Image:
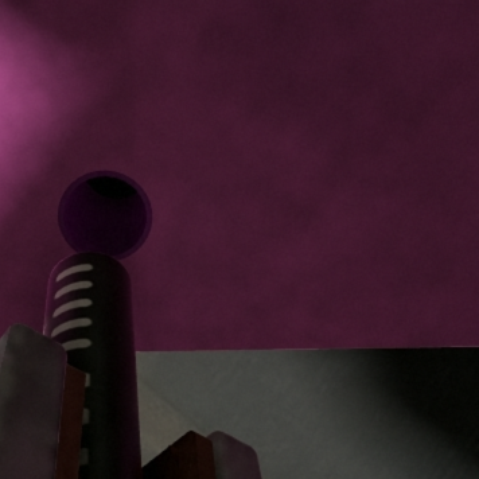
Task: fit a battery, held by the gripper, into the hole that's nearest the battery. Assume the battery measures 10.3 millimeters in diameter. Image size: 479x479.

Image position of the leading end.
x=89, y=285
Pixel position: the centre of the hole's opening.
x=104, y=217
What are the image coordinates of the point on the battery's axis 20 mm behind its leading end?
x=87, y=393
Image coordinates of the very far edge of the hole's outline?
x=96, y=255
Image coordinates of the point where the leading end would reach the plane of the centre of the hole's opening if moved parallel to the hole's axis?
x=107, y=205
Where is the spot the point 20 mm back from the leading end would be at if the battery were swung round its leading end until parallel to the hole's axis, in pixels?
x=69, y=375
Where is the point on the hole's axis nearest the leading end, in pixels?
x=86, y=300
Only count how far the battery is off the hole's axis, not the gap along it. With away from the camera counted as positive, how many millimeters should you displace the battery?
2.1 mm
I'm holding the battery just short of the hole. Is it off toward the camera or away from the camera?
It's off toward the camera.
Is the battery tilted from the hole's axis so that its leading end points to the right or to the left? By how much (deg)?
6° left
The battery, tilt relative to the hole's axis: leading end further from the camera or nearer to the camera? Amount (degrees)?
6° nearer
